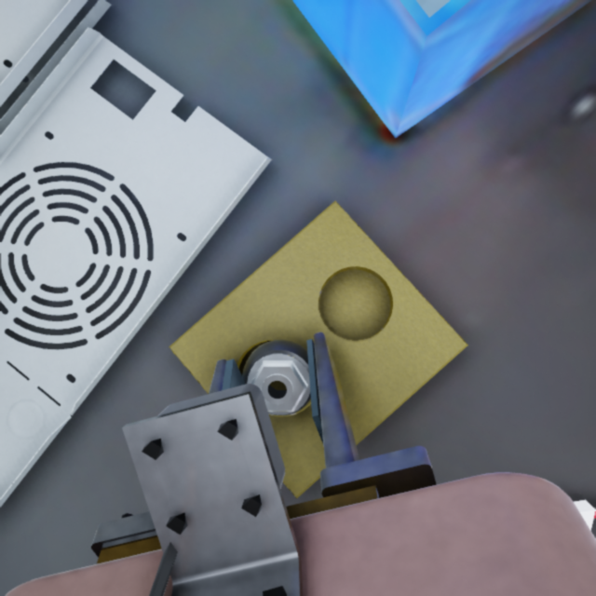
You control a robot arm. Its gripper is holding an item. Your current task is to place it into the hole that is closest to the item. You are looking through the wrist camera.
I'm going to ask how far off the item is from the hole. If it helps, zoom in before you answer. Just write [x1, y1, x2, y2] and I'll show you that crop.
[220, 280, 410, 470]
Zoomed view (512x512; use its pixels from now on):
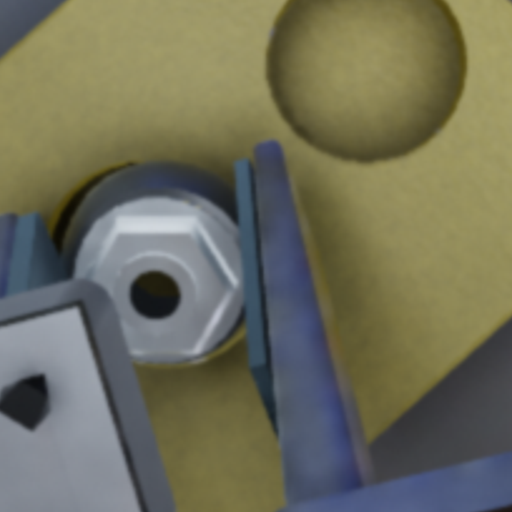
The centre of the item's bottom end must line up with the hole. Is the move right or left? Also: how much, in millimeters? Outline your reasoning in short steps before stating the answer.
Leading end at (166, 259), hole at (139, 262)
Gap along the axis ≈ 10.5 mm
Pushed straight in, it lands at (172, 255)
Its miss has a component of 32.3 px right
Scale that way ≈ 6.57 px/mm
Offset = 32.3 / 6.57 = 4.9 mm
So: 4.9 mm left
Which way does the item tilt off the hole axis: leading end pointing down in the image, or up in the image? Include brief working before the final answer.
Leading end at (166, 259)
10 mm back along its center line: (159, 282)
If it were straight, that would be at (161, 262)
The difference has a component of 19.8 px down in the image
At about 7.32 px/mm, that's 19.8 / 7.32 = 2.7 mm
Its rear end leans asin(2.7 / 10) = 16° that way, so its leading end points up in the image
So: up
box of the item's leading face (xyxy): [66, 160, 268, 355]
